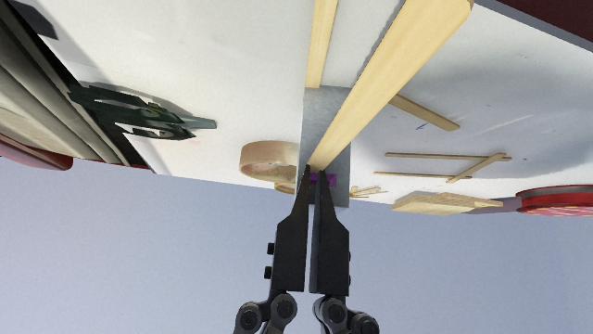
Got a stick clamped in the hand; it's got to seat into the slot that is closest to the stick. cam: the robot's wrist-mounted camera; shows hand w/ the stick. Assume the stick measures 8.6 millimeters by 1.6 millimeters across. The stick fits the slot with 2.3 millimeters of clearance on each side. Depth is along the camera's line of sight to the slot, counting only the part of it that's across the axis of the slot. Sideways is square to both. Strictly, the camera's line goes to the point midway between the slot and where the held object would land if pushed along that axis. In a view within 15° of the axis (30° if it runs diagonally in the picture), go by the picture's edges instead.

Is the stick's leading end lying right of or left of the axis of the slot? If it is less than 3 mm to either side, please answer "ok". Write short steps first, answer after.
Leading end at (312, 169), slot at (322, 179)
Gap along the axis ≈ 5.3 mm
Pushed straight in, it lands at (311, 172)
Its miss has a component of 12.8 px left
Scale that way ≈ 1.83 px/mm
Offset = 12.8 / 1.83 = 7.0 mm
So: Left
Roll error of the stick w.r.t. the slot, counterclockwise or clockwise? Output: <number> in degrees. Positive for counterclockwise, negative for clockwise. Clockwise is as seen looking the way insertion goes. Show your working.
Across its leading end, its midline runs from (305, 166) to (319, 173)
Matched to the slot, that would run from (305, 168) to (319, 170)
So it's rolled about 22° clockwise
So: -22
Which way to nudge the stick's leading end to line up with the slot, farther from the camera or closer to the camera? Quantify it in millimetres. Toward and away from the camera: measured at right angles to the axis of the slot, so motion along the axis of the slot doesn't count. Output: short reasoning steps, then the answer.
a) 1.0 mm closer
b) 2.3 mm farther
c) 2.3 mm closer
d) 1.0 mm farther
Leading end at (312, 169), slot at (322, 179)
Gap along the axis ≈ 5.3 mm
Pushed straight in, it lands at (311, 172)
Its miss has a component of 1.7 px farther from the camera
Scale that way ≈ 1.76 px/mm
Offset = 1.7 / 1.76 = 1.0 mm
So: a
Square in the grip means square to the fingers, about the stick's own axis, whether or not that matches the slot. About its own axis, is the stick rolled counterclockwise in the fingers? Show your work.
Across its leading end, its midline runs from (305, 166) to (319, 173)
Square in the fingers, that would run from (305, 168) to (319, 170)
So it's rolled about 21° clockwise
So: No
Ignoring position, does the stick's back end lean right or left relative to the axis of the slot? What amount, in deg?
4 deg right
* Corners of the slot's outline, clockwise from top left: (310, 172), (334, 174), (334, 185), (309, 183)
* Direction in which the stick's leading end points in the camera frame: [-0.11, 0.22, 0.97]
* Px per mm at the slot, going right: 1.8
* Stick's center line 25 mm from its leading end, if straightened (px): (318, 155)
